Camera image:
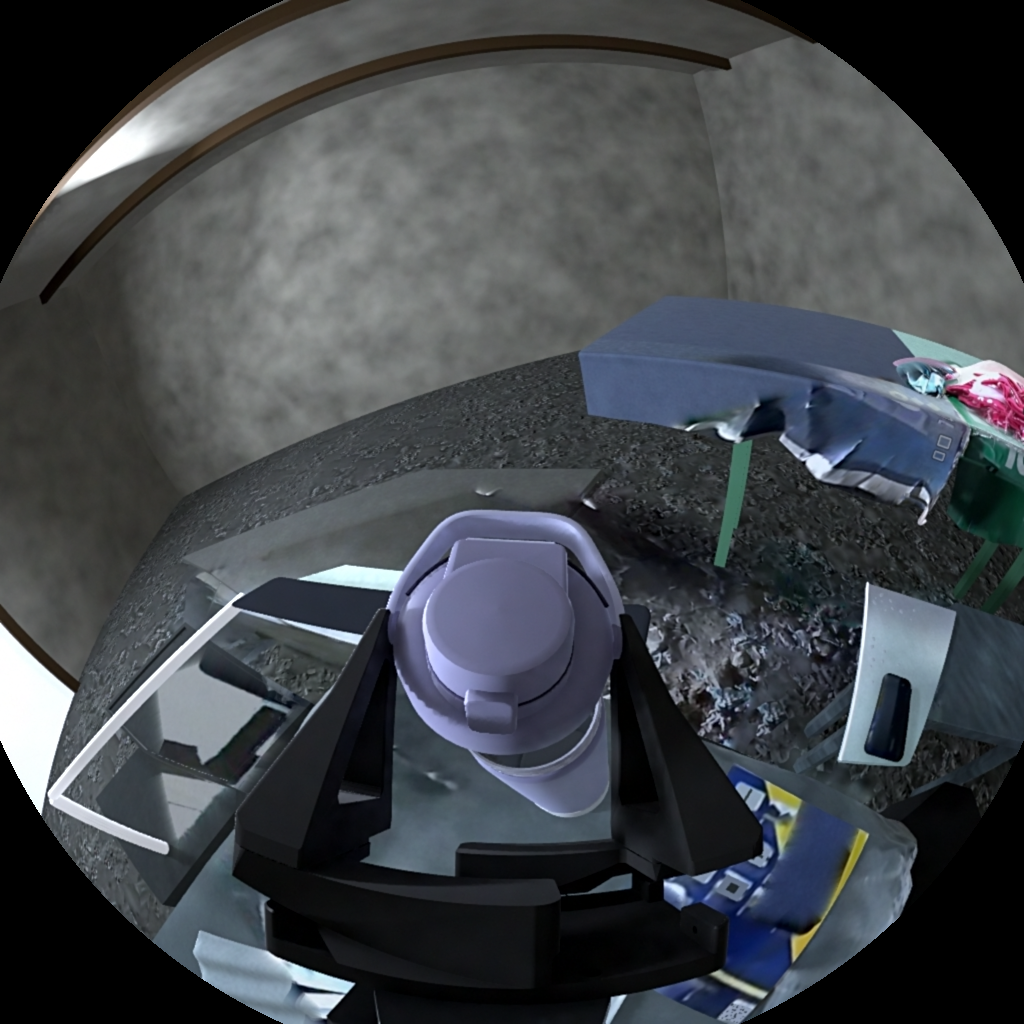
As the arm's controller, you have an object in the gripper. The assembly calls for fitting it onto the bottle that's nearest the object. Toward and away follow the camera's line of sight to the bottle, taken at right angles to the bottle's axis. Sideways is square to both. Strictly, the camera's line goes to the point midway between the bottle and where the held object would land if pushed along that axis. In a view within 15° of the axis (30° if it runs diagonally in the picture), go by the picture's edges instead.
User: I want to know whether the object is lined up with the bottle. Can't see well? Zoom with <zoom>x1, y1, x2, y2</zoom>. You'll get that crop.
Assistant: <zoom>310, 470, 690, 850</zoom>
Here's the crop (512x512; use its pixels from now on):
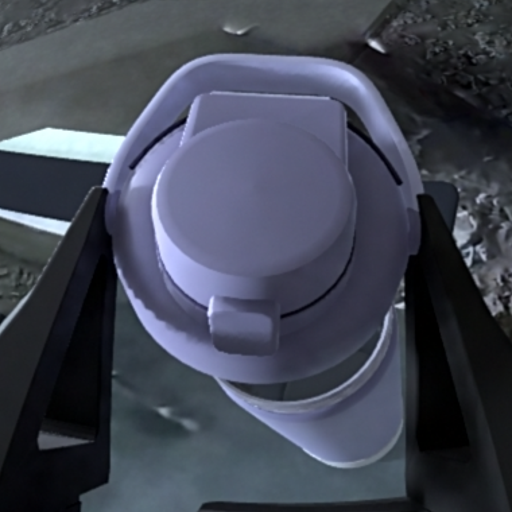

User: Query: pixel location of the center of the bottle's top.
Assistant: [289, 311]

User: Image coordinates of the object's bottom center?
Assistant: [262, 254]

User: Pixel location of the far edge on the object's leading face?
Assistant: [216, 158]

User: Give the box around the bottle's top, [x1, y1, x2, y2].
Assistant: [194, 226, 392, 407]

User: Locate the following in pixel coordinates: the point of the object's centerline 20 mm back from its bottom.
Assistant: [260, 211]

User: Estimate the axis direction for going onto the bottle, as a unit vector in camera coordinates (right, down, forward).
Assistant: [0.22, 0.75, 0.62]

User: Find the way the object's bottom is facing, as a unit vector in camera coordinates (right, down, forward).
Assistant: [0.00, 0.77, 0.64]

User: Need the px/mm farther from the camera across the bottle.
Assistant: 2.8

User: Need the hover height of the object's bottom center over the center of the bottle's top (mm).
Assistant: 39.6

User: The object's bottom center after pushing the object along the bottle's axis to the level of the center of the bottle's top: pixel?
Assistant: [291, 310]

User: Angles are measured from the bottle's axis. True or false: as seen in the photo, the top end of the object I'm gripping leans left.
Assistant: False

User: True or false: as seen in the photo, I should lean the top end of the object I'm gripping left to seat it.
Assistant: True

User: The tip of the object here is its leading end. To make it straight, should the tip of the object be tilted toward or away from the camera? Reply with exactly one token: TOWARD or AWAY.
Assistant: TOWARD

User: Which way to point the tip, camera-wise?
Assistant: Toward the camera.
